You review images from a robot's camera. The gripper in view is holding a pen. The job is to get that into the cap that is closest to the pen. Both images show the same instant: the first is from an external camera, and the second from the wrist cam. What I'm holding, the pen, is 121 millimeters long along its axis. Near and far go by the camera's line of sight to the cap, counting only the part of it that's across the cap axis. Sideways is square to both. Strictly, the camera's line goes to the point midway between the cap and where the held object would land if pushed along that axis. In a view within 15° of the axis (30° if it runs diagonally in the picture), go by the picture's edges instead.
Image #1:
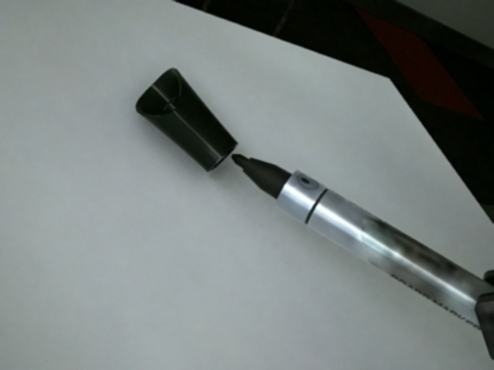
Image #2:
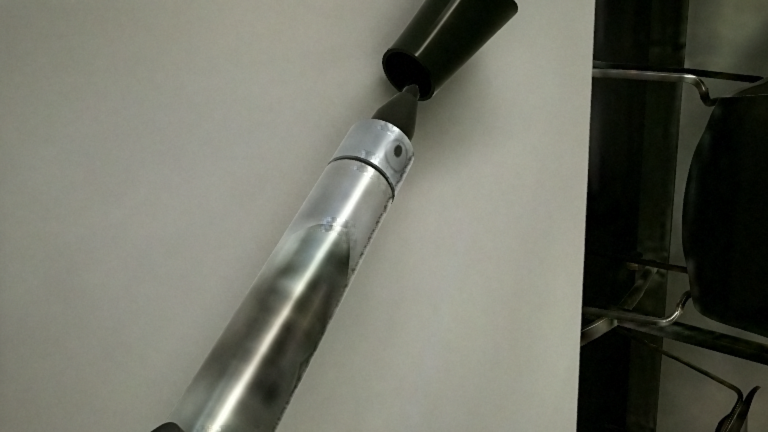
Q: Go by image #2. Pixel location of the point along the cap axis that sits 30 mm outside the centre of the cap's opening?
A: (332, 156)

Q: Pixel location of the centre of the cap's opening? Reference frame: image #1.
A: (223, 158)

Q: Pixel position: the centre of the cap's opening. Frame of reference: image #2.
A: (408, 75)

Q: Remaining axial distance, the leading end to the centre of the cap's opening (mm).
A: 1 mm

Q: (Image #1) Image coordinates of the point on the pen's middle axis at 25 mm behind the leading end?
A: (289, 190)

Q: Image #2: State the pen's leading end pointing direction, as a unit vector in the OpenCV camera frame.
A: [0.35, -0.69, 0.63]

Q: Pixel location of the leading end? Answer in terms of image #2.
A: (415, 86)

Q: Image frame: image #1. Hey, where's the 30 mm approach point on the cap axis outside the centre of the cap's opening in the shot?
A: (280, 217)

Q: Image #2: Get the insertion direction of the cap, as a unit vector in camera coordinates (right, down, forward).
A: [0.58, -0.70, 0.42]

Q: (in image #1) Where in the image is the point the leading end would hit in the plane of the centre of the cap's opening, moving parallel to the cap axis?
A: (229, 152)

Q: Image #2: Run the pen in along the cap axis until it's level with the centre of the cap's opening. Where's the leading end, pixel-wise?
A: (418, 83)

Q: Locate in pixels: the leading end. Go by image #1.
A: (231, 155)

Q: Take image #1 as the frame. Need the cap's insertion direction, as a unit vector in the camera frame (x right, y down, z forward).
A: [-0.69, -0.72, 0.02]

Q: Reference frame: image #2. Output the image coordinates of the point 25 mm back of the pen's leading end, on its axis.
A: (378, 151)

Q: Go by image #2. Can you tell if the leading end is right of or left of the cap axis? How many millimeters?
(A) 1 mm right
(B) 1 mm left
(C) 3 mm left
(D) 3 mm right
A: D

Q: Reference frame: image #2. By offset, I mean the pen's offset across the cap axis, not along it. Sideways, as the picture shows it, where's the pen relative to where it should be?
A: Too far right

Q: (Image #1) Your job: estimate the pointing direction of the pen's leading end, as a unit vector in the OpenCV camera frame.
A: [-0.84, -0.51, 0.20]

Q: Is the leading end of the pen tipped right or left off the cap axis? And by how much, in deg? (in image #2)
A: 8° left

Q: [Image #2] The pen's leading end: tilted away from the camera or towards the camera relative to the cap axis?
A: away

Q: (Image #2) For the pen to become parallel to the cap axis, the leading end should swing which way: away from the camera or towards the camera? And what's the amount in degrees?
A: 16° towards
